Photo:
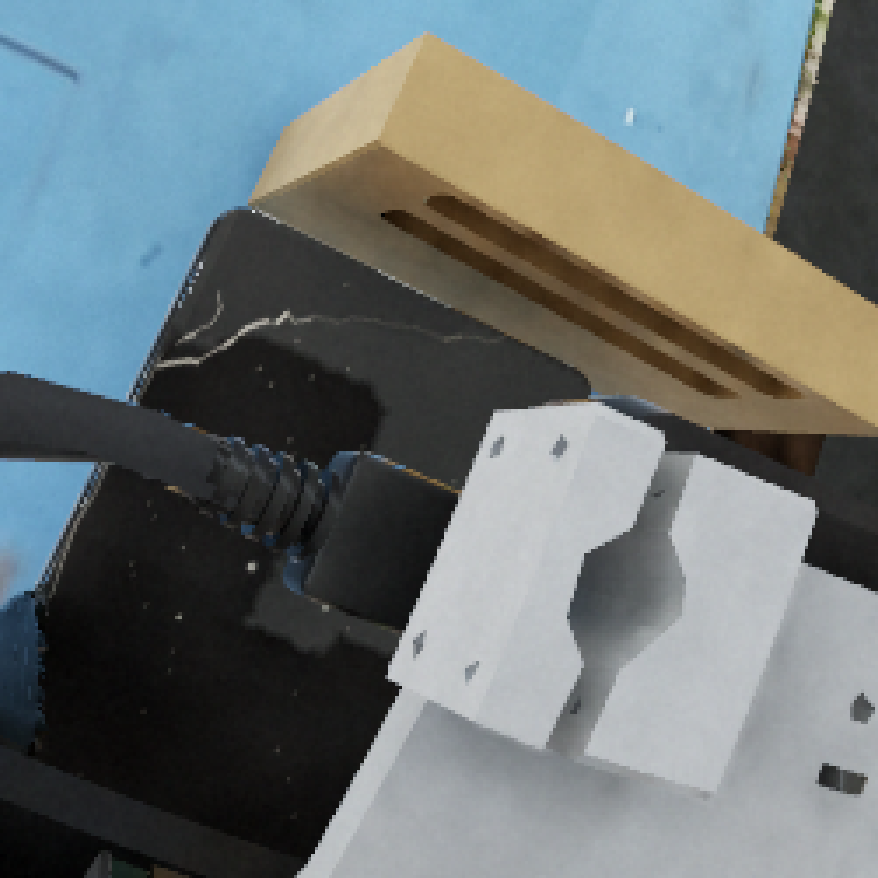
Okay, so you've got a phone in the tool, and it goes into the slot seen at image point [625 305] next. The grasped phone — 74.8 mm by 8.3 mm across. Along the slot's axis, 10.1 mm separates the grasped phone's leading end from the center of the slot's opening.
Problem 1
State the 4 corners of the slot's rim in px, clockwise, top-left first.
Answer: (417, 201), (445, 191), (811, 398), (771, 398)
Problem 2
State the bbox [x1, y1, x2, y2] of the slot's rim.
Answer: [417, 191, 811, 398]
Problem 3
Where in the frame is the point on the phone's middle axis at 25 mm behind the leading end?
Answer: (358, 424)
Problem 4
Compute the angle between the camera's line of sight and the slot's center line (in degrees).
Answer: 75
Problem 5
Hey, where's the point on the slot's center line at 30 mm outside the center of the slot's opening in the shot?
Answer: (558, 471)
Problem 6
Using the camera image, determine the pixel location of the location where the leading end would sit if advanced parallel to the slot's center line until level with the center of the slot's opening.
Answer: (442, 239)
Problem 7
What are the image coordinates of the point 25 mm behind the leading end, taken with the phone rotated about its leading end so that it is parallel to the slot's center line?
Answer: (358, 423)
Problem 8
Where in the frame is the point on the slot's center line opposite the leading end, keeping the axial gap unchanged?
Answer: (604, 360)
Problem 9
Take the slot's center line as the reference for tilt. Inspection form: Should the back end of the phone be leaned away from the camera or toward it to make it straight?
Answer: The back end should be leaned 4° toward the camera.
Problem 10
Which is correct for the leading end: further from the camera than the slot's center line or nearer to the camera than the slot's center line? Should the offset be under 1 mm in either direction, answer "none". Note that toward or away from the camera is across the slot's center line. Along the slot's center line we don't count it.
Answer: Further
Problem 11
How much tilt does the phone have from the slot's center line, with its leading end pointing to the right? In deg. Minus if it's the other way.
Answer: 0
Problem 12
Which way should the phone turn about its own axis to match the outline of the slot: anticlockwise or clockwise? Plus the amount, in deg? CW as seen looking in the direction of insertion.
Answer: 2° clockwise
